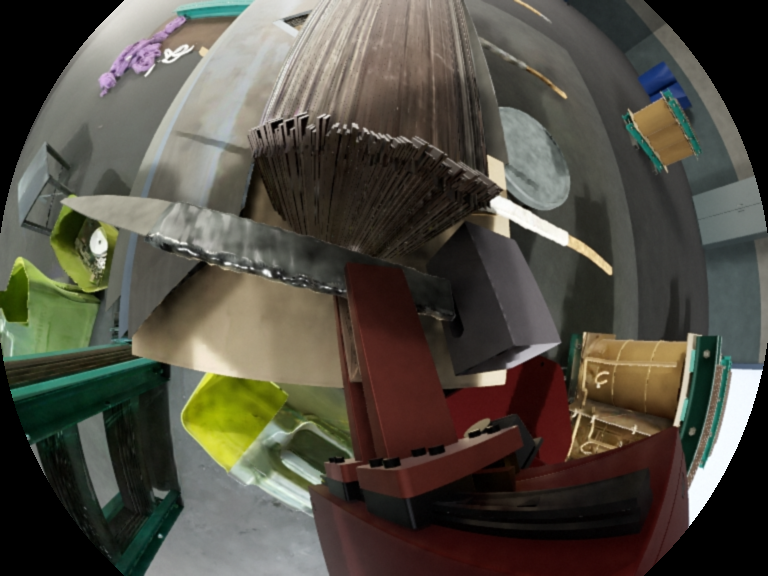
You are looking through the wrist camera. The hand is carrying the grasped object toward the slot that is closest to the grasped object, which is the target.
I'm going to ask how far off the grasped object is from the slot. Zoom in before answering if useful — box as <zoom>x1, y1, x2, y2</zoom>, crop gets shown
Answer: <zoom>240, 170, 540, 470</zoom>
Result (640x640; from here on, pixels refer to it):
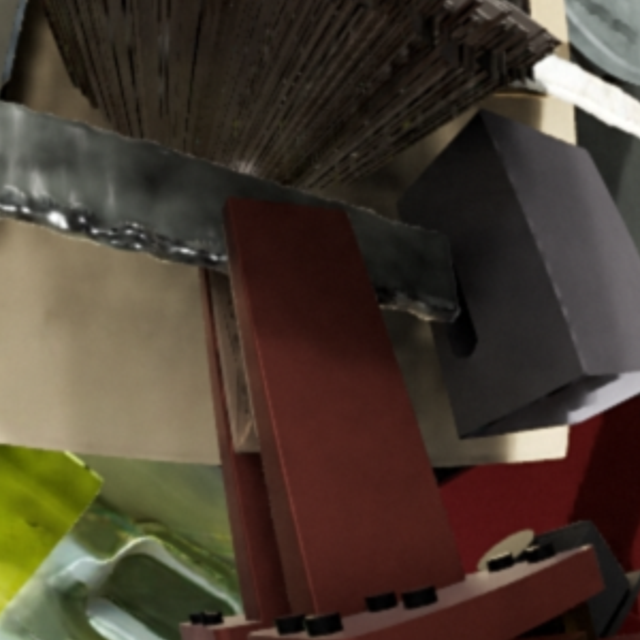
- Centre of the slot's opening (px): (452, 309)
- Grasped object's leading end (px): (450, 278)
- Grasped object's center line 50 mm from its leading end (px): (230, 217)
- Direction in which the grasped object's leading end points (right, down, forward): [0.91, 0.25, 0.34]
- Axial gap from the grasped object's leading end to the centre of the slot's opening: 4 mm
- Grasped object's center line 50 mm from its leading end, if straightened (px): (231, 252)
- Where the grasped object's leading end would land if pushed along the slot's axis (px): (462, 280)
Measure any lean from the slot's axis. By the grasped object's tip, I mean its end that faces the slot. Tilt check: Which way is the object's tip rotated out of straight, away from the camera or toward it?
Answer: The tip is rotated 6° toward the camera.
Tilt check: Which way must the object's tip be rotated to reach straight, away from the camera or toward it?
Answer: The tip must be rotated 6° away from the camera.
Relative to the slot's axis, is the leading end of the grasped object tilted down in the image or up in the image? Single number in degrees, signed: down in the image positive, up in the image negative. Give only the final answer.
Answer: 8
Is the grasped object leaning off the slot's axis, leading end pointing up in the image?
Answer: No
